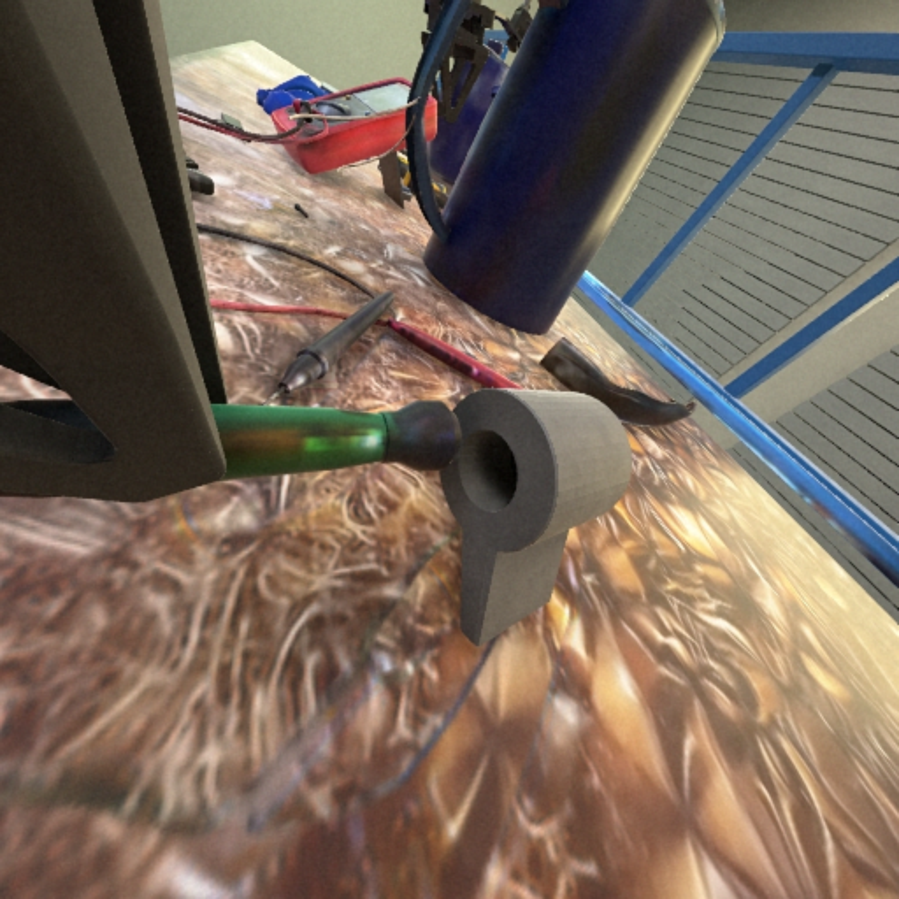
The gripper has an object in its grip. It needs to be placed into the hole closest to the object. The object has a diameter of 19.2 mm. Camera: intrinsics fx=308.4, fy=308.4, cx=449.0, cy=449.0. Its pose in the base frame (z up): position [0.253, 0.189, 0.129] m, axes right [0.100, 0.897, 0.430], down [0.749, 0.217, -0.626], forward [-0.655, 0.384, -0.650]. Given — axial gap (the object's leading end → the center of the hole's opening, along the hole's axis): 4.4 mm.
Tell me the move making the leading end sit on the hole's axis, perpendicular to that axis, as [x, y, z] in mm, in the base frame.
[12.5, 5.2, 0.8]
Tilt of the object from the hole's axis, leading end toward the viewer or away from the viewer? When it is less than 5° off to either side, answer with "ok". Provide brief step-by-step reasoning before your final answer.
If it were straight, the object would be seen about 53° from end-on
It's seen about 61° from end-on
Its back end leans 61 - 53 = 8° away from the viewer, so its leading end points toward the viewer
So: Toward
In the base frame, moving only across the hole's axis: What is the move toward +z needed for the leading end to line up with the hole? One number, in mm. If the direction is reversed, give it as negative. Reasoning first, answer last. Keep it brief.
Move toward the bottom of the picture ≈ 10.8 mm, along [0.77, 0.31, -0.56]
Move away from the viewer ≈ -8.3 mm, along [-0.52, -0.21, -0.83]
z: 10.8 × -0.56 + -8.3 × -0.83 = 0.8 mm
So: 0.8
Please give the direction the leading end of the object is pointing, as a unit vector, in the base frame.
[-0.27, 0.96, 0.09]
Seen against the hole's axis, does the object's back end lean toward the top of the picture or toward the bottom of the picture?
Up
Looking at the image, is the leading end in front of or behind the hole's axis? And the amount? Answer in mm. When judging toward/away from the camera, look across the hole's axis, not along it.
Behind, 8.3 mm
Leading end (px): (448, 435)
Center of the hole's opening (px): (485, 470)
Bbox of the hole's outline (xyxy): [458, 429, 517, 512]
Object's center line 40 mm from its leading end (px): (288, 440)
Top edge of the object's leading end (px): (446, 407)
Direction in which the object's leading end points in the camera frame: [0.87, -0.05, 0.49]
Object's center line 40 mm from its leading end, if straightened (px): (292, 446)
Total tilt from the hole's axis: 8°
